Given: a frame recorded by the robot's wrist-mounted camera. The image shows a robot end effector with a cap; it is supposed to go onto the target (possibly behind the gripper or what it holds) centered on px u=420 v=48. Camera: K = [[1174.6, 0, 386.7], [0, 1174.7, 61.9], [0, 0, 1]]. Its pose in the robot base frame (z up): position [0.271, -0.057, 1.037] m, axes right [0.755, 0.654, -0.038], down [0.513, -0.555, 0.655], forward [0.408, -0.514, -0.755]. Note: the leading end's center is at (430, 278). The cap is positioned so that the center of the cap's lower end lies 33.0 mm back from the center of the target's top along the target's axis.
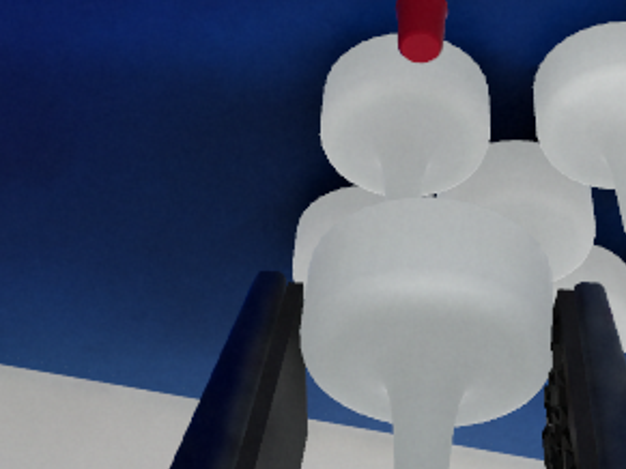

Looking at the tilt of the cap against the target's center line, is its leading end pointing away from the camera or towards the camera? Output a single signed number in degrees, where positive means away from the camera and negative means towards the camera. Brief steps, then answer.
If it were straight, the cap would be seen about 51° from end-on
It's seen about 51° from end-on
Its back end leans 51 - 51 = 0°
So: 0

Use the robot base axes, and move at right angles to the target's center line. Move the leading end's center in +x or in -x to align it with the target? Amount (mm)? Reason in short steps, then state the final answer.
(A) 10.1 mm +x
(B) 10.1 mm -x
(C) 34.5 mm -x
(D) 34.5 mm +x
Move right ≈ -2.0 mm, along [0.75, 0.66, 0.00]
Move away from the camera ≈ -13.1 mm, along [0.66, -0.75, 0.00]
x: -2.0 × 0.75 + -13.1 × 0.66 = -10.1 mm
So: B

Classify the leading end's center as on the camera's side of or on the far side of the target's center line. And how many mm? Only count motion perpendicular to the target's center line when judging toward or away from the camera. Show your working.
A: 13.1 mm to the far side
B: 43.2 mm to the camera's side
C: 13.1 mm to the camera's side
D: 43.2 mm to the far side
Leading end at (430, 278), target at (420, 48)
Gap along the axis ≈ 33.0 mm
Pushed straight on, it lands at (432, 112)
Its miss has a component of 63.3 px away from the camera
Scale that way ≈ 4.84 px/mm
Offset = 63.3 / 4.84 = 13.1 mm
So: A

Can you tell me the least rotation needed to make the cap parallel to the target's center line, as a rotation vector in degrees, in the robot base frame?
[-1, 1, 0]

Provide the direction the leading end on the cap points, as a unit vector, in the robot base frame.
[0.02, 0.01, -1.00]

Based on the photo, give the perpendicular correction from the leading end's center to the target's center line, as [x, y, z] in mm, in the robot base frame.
[-10.1, 8.5, 0.0]

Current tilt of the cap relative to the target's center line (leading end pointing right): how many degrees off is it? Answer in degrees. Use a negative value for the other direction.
1

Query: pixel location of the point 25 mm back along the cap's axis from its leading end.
(422, 442)

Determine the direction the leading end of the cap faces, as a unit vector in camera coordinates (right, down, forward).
[0.06, -0.65, 0.76]

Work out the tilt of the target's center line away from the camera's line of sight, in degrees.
40°

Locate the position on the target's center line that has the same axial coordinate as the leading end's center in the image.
(416, 214)

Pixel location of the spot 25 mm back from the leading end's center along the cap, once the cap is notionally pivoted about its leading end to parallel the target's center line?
(427, 443)
